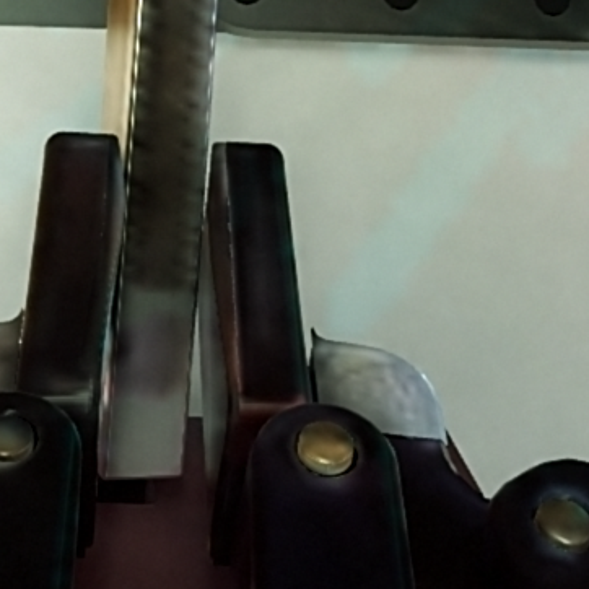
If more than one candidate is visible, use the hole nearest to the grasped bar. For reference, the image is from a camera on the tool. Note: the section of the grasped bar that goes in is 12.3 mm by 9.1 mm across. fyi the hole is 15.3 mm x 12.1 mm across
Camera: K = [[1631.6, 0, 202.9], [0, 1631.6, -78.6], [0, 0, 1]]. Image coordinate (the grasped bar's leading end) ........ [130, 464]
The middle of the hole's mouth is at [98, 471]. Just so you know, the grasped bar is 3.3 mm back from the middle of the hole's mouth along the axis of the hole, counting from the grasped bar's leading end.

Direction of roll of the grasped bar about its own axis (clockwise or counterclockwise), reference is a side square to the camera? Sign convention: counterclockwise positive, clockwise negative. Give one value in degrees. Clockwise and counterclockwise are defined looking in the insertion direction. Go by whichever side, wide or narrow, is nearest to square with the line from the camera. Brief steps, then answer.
Across its leading end, its midline runs from [89, 465] to [170, 462]
Square to the camera, that would run from [88, 461] to [171, 466]
So it's rolled about 16° counterclockwise
Answer: +16
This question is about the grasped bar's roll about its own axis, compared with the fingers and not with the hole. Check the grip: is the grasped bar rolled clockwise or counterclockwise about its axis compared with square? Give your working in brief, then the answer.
Across its leading end, its midline runs from [89, 465] to [170, 462]
Square in the fingers, that would run from [88, 462] to [171, 466]
So it's rolled about 14° counterclockwise
Answer: counterclockwise
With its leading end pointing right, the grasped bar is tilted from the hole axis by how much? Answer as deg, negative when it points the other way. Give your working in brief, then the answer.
Leading end at [130, 464]
50 mm back along its center line: [161, 8]
If it were straight, that would be at [163, 13]
The difference has a component of 2.7 px left
At about 9.31 px/mm, that's 2.7 / 9.31 = 0.3 mm
Its back end leans asin(0.3 / 50) = 0° that way
Answer: 0
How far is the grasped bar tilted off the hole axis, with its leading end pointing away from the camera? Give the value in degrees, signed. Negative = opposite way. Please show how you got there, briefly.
If it were straight, the grasped bar would be seen about 65° from end-on
It's seen about 70° from end-on
Its back end leans 70 - 65 = 5° away from the camera, so its leading end points towards the camera
Answer: -5
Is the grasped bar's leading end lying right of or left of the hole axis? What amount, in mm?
3.5 mm right
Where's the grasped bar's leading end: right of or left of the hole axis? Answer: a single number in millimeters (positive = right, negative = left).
+3.5
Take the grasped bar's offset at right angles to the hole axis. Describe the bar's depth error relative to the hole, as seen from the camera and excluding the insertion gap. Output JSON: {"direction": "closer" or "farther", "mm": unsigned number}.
{"direction": "closer", "mm": 4.8}
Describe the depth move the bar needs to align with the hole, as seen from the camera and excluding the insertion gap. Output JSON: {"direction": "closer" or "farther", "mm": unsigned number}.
{"direction": "farther", "mm": 4.8}
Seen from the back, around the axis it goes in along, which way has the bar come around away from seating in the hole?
Counterclockwise
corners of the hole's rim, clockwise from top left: [44, 440], [148, 443], [156, 504], [44, 501]
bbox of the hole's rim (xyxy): [44, 440, 156, 504]
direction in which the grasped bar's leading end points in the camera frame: [-0.07, 1.00, 0.02]
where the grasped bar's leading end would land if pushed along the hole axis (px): [128, 492]
